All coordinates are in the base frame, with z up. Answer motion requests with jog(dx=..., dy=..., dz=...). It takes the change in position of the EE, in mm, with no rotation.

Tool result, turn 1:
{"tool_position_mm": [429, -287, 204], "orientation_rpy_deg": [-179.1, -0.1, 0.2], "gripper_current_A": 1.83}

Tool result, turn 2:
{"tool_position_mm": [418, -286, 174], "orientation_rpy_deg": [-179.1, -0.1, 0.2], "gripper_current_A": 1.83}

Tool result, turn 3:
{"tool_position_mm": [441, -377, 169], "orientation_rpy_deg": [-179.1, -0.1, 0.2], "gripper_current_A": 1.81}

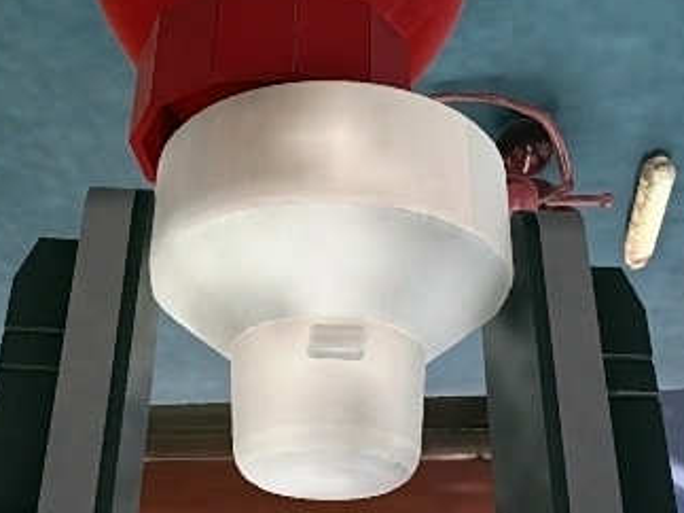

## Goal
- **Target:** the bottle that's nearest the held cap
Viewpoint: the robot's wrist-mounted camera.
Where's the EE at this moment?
[441, -377, 169]
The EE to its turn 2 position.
jog(dx=-23, dy=91, dz=5)
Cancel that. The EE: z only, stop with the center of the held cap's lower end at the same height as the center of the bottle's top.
jog(dx=0, dy=0, dz=-5)
